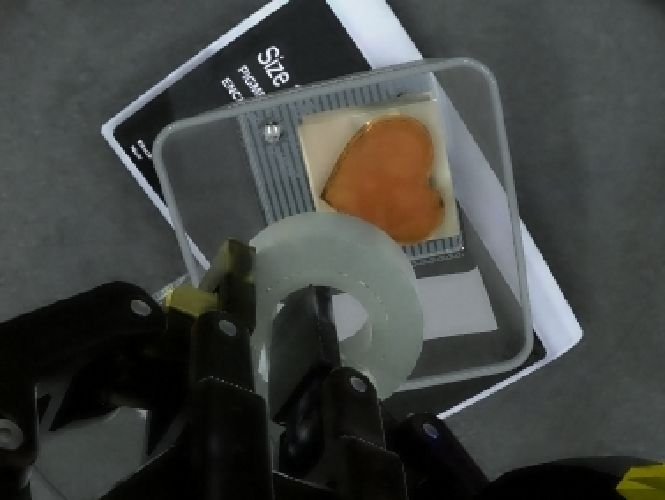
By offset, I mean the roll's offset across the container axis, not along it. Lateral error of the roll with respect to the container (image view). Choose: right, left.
Left
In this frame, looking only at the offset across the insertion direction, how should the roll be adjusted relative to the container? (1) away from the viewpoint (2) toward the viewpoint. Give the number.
2
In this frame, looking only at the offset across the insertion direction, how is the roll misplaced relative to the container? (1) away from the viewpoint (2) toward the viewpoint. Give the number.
1
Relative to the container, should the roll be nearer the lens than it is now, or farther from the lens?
Nearer
